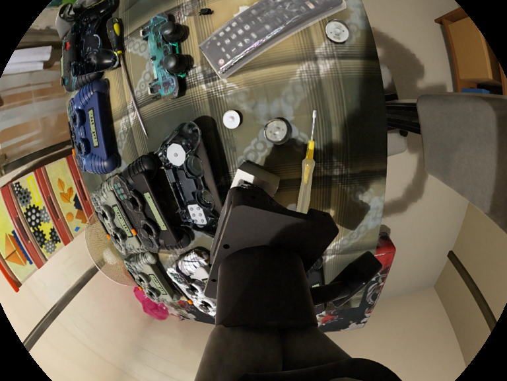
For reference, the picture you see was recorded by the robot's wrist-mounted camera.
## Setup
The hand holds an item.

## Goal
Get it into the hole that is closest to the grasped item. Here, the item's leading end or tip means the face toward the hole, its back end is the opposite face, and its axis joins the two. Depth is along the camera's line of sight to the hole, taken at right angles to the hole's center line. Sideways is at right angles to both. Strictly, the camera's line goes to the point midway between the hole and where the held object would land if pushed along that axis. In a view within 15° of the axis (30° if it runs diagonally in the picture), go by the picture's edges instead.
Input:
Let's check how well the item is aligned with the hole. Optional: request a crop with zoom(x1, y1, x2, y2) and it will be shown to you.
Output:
zoom(190, 150, 290, 250)
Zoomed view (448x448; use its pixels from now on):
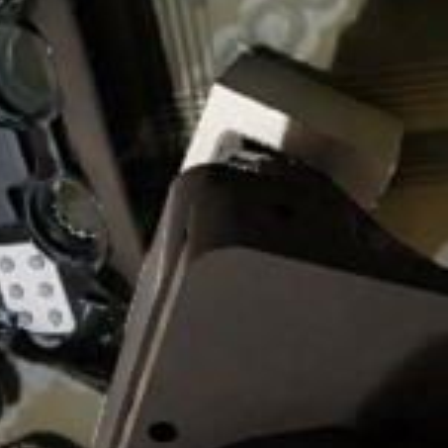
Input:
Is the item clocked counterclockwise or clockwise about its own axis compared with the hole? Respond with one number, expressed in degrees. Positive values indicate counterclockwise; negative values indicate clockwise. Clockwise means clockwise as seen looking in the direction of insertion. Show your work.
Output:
Across its leading end, its midline runs from [226, 167] to [302, 182]
Matched to the hole, that would run from [228, 158] to [299, 191]
So it's rolled about 14° counterclockwise
Answer: +14
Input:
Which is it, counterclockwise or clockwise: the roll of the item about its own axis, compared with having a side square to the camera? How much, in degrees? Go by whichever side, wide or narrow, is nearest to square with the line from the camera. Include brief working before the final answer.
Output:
Across its leading end, its midline runs from [226, 167] to [302, 182]
Square to the camera, that would run from [230, 156] to [298, 193]
So it's rolled about 19° counterclockwise
Answer: counterclockwise, 19°
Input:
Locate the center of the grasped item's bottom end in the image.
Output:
[264, 175]
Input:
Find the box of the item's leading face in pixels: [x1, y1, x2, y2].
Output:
[226, 148, 303, 199]
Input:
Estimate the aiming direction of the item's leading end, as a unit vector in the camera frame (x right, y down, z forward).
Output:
[0.20, -0.40, 0.89]
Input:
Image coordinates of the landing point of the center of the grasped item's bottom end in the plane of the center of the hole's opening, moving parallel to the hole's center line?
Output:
[264, 174]
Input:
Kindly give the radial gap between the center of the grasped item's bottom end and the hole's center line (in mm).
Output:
1.8 mm
